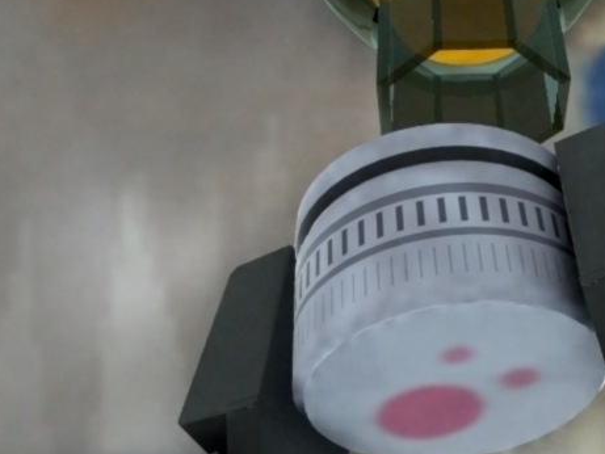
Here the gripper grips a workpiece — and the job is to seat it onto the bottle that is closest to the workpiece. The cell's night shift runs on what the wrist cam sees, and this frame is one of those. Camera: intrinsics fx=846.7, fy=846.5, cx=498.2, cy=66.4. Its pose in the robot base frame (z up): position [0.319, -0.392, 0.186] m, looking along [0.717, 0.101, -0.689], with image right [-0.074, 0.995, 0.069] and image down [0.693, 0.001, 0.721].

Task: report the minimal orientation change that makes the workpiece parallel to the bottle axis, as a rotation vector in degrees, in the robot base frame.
[4, 6, 0]

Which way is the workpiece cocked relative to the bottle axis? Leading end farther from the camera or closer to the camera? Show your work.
Leading end at [440, 223]
10 mm back along its center line: [449, 306]
If it were straight, that would be at [442, 312]
The difference has a component of 4.7 px closer to the camera
At about 5.11 px/mm, that's 4.7 / 5.11 = 0.9 mm
Its tail end leans asin(0.9 / 10) = 5° that way, so its leading end points farther from the camera
Final answer: Farther

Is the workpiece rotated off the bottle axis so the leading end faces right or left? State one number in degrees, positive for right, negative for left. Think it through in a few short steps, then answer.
Leading end at [440, 223]
10 mm back along its center line: [449, 306]
If it were straight, that would be at [442, 312]
The difference has a component of 7.5 px right
At about 10.55 px/mm, that's 7.5 / 10.55 = 0.7 mm
Its tail end leans asin(0.7 / 10) = 4° that way, so its leading end points left
Final answer: -4

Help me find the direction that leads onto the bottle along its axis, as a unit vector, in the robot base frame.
[0.00, 0.00, -1.00]

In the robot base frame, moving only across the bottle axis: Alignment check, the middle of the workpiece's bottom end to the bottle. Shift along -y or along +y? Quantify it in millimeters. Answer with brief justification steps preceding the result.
Move right ≈ 4.3 mm, along [-0.07, 1.00, 0.00]
Move farther from the camera ≈ 0.2 mm, along [1.00, 0.07, 0.00]
y: 4.3 × 1.0 + 0.2 × 0.07 = 4.3 mm
Final answer: +y, 4.3 mm

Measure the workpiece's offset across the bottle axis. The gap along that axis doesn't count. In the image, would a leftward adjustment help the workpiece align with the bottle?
No
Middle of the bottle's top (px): [474, 108]
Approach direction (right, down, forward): [-0.07, -0.72, 0.69]
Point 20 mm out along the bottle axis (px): [484, 258]
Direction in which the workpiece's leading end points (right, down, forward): [-0.14, -0.65, 0.75]
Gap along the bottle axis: 15.7 mm
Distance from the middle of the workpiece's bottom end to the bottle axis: 4.3 mm
